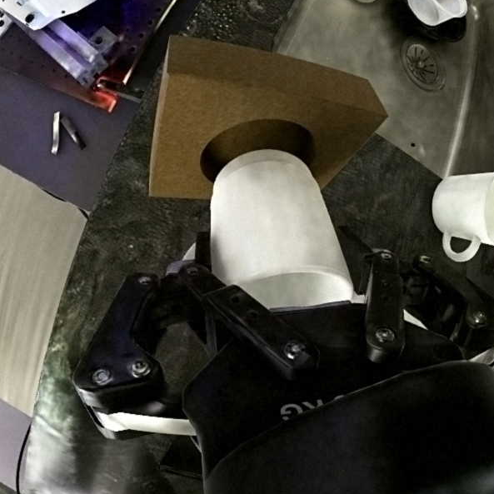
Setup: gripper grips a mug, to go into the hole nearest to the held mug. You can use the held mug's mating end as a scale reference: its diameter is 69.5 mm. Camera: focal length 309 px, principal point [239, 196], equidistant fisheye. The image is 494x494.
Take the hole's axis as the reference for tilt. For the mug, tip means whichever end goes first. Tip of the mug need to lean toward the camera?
Yes

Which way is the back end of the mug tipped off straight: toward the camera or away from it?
The back end is tipped toward the camera.

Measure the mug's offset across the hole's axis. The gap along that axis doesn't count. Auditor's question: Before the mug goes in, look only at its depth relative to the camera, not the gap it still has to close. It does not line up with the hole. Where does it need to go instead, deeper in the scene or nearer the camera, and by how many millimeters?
Nearer the camera, 17.3 mm

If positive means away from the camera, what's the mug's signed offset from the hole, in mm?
+17.3 mm

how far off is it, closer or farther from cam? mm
farther, 17.3 mm
